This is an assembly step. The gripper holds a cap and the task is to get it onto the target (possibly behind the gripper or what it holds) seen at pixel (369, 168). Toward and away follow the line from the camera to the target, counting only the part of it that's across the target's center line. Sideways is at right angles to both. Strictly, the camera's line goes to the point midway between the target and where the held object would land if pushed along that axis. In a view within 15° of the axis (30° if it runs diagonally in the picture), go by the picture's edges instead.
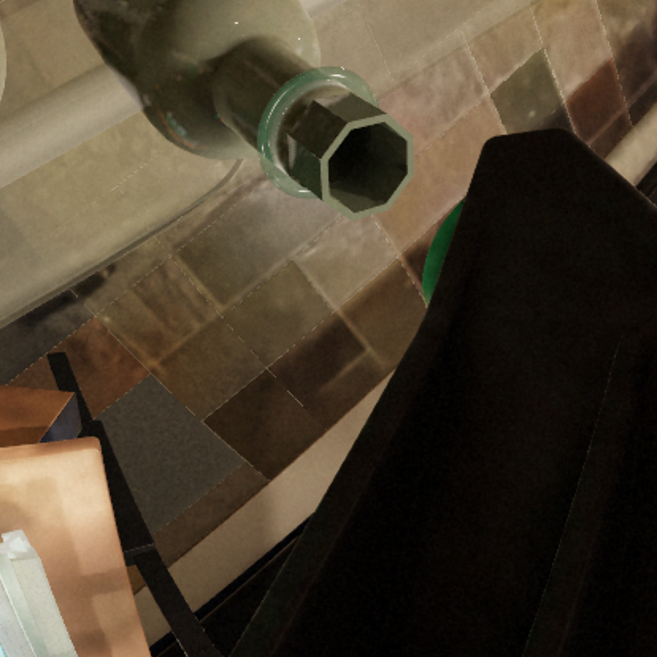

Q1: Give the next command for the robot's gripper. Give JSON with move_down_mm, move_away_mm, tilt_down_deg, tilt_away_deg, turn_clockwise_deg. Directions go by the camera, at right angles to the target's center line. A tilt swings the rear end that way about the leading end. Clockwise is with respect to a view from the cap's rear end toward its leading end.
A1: {"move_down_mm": -0.3, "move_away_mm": 0.0, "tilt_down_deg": -1, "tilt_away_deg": -1, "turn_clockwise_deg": 0}
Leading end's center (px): (494, 253)
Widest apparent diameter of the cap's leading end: 177 px
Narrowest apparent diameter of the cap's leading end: 111 px
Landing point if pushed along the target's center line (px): (368, 169)
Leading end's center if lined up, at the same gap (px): (494, 251)
